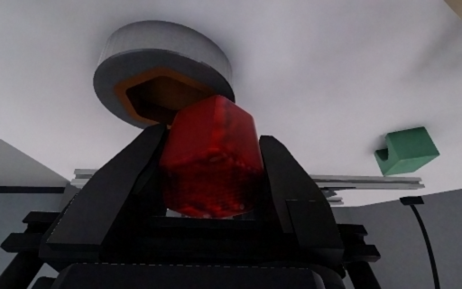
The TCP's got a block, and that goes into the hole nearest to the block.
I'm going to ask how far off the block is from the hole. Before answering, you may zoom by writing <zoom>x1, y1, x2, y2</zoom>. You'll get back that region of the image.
<zoom>90, 39, 340, 289</zoom>
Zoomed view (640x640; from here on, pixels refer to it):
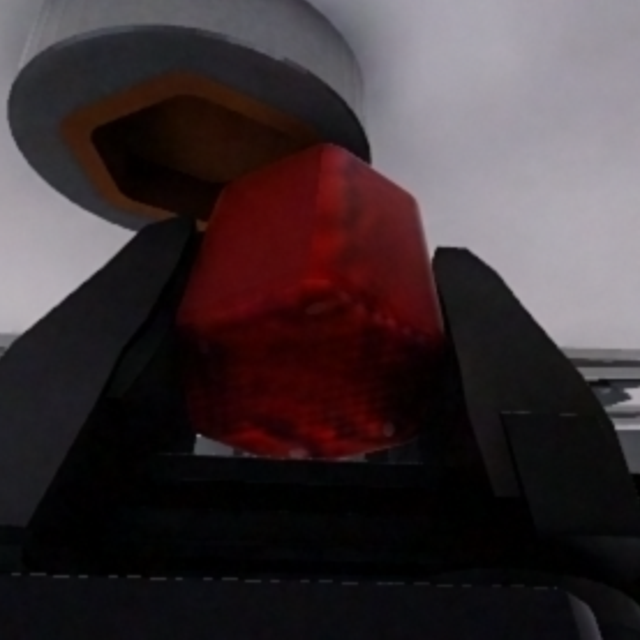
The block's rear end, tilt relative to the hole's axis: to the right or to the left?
Left
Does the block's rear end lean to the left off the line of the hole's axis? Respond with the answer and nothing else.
Yes
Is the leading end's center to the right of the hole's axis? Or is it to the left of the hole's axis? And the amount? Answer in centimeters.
Right, 2.47 cm
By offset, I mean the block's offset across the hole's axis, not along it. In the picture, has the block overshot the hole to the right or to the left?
It has overshot to the right.
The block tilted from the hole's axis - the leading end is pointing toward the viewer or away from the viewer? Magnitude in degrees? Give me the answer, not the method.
Away, 26°
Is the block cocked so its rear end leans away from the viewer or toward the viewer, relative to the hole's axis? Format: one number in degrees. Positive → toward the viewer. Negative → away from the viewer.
26
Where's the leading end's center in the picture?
(319,237)
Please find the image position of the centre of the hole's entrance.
(205,171)
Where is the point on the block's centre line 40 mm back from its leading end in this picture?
(305,389)
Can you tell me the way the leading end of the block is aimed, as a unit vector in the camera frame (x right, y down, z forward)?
[-0.01, -0.62, 0.79]
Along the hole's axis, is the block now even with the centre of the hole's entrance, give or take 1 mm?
No
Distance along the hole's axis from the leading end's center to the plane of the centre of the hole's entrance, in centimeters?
1.59 cm
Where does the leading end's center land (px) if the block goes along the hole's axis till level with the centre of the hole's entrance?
(319,175)
